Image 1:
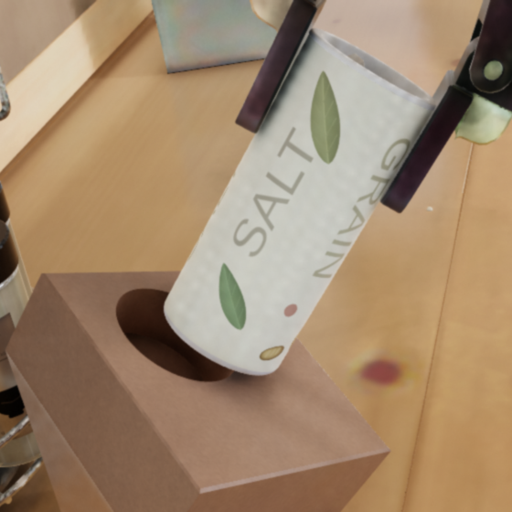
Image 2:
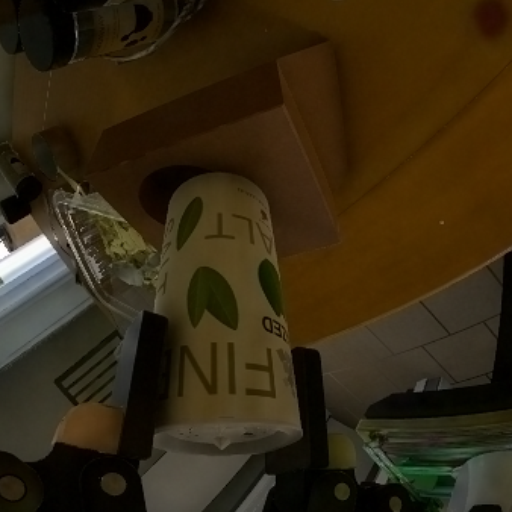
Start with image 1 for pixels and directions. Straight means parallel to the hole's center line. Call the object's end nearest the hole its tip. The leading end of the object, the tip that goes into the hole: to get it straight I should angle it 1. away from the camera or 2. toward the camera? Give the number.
1

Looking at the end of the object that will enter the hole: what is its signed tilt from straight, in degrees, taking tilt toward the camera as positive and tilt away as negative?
9°

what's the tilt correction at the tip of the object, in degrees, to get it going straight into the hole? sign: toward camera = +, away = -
-9°

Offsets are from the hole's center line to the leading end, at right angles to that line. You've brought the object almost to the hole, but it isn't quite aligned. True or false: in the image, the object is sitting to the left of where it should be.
False

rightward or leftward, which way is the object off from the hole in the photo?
rightward

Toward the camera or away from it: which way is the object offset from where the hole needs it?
Away

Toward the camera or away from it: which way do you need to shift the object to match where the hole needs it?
Toward

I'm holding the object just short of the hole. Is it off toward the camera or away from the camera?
It's off away from the camera.
